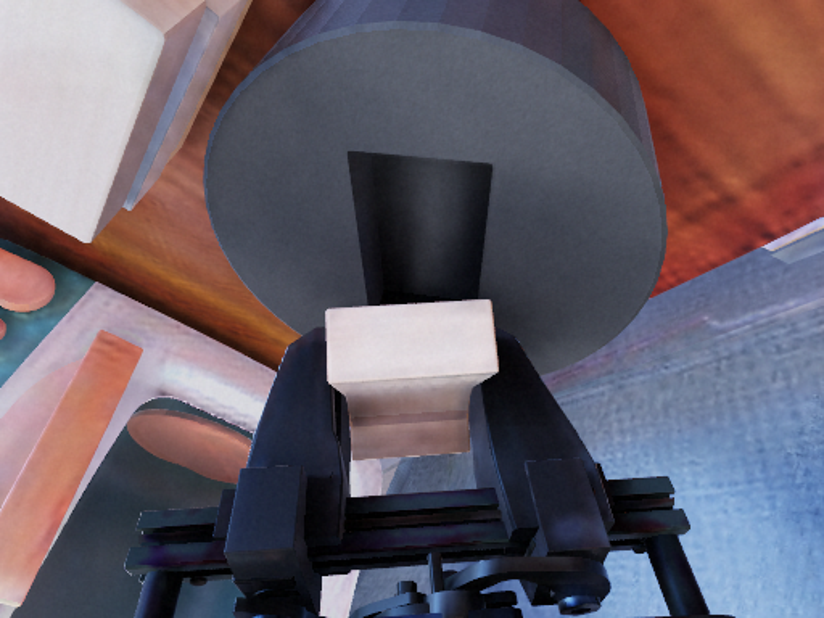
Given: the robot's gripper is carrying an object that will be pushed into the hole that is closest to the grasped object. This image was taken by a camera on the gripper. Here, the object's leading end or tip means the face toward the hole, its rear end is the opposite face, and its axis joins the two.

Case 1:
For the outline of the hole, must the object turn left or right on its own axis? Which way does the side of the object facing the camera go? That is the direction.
left

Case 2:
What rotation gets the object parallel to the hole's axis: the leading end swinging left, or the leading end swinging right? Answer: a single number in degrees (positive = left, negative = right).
-18.3

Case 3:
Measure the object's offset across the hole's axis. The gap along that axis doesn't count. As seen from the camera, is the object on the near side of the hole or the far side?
far

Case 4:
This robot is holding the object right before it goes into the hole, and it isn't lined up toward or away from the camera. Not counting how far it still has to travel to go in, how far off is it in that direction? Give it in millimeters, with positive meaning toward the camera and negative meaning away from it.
-5 mm

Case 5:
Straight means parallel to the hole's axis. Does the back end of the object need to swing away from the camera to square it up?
No

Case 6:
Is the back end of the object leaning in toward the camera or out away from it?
away

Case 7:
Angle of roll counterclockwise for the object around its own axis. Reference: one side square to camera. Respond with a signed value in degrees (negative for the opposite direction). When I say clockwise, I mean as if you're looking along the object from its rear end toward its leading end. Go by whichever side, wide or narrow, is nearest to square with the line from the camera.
-2.0

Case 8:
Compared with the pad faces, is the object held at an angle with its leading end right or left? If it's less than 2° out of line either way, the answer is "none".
none

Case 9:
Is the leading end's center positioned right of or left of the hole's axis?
right

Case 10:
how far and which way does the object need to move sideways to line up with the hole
1 mm left
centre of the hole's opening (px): [420, 263]
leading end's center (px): [405, 335]
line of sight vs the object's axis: 79.1°
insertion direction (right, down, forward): [0.19, -0.75, 0.64]
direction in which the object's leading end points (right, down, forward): [-0.07, -0.97, 0.24]
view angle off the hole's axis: 45.3°
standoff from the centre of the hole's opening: 19 mm
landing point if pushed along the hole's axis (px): [420, 278]
